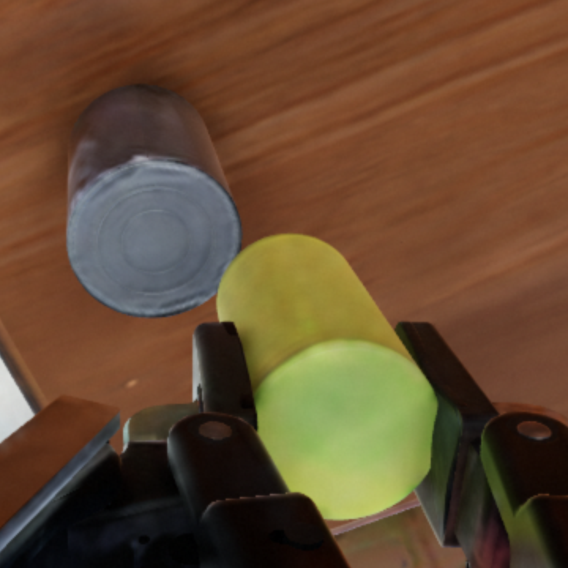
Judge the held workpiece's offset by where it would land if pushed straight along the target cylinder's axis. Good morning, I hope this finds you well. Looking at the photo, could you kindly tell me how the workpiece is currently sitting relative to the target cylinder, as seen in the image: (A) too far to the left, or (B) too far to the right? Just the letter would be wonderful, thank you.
B
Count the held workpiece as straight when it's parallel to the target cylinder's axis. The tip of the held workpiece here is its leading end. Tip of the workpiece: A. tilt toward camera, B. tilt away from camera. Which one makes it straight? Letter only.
A
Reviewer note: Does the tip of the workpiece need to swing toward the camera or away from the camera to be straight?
The tip needs to swing 10° toward the camera.
